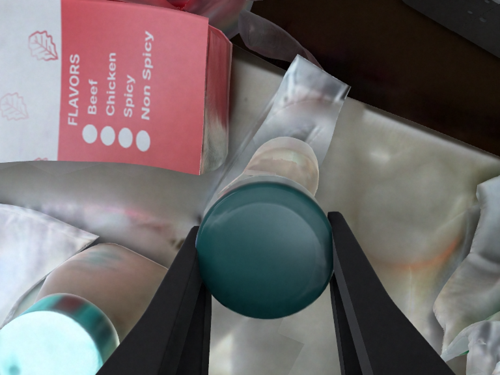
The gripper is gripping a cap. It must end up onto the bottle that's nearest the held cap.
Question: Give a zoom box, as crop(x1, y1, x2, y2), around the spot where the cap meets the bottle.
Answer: crop(200, 90, 420, 310)
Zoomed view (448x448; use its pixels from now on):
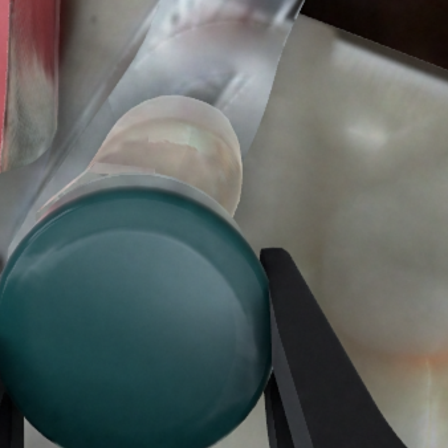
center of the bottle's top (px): [111, 255]
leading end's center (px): [136, 292]
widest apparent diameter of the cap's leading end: 243 px
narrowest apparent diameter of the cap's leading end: 236 px
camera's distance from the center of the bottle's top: 15.4 cm
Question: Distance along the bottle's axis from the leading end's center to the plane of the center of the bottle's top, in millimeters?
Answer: Hard to tell from nearly end-on: roughly 11 to 27 mm. A look from the side would help.
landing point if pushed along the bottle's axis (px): [141, 259]
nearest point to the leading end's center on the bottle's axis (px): [101, 287]
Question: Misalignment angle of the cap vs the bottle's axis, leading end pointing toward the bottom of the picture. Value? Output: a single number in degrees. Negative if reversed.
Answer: 0
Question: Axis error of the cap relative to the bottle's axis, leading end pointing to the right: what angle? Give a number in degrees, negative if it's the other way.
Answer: -1
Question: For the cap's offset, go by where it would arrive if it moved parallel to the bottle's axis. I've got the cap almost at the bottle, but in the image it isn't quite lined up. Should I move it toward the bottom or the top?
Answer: top
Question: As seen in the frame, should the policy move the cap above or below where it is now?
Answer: Above
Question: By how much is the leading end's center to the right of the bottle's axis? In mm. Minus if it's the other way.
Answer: 5
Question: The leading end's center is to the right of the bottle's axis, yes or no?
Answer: yes
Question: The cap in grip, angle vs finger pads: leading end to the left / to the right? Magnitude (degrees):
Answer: left, 1°
